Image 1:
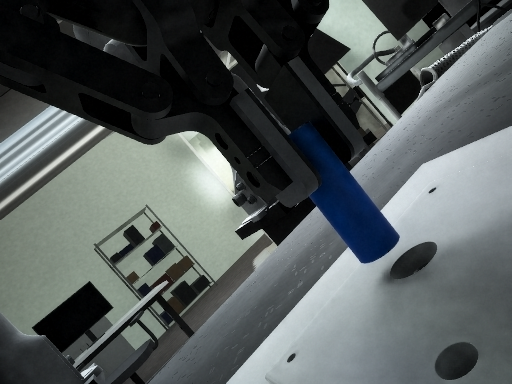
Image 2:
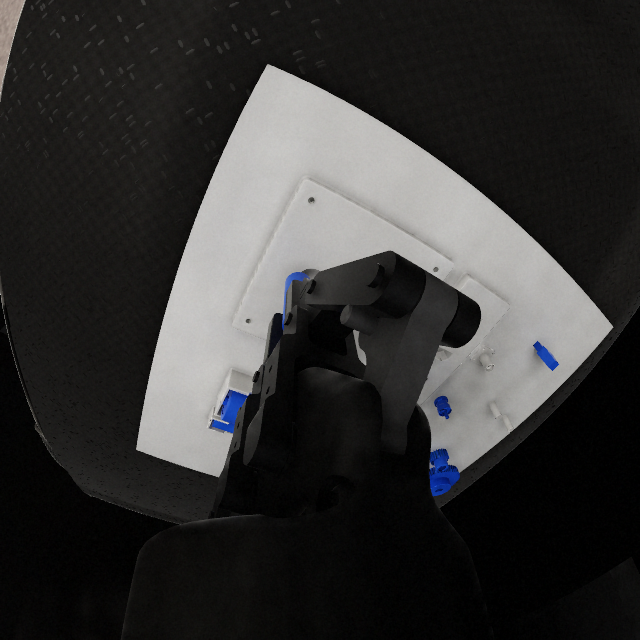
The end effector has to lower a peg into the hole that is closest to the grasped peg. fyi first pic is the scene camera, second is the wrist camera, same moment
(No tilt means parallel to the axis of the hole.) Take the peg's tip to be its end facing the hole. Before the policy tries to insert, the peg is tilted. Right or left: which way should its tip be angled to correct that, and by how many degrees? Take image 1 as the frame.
Right, 3 degrees
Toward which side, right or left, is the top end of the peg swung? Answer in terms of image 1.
right
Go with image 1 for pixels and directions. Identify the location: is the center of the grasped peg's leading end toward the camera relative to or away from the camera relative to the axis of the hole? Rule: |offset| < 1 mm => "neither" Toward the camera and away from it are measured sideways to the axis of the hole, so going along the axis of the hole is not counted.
away
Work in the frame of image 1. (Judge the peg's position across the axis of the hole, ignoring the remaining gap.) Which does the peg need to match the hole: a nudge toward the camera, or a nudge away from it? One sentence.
It needs a nudge toward the camera.
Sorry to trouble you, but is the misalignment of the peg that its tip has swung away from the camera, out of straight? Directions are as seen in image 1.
No
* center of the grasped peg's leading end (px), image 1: [380, 249]
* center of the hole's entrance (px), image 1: [412, 259]
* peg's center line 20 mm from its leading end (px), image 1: [343, 202]
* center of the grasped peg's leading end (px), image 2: [298, 283]
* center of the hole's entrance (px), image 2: [311, 281]
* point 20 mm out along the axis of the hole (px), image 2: [311, 297]
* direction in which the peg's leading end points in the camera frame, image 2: [-0.07, -0.50, 0.86]
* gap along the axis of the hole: 6.8 mm
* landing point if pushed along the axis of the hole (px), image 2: [298, 278]
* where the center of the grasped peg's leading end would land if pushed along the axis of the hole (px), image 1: [393, 264]
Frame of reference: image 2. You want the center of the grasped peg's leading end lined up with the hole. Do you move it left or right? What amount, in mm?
right, 7.9 mm
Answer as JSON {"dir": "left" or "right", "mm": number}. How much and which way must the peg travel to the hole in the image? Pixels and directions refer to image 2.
{"dir": "right", "mm": 7.9}
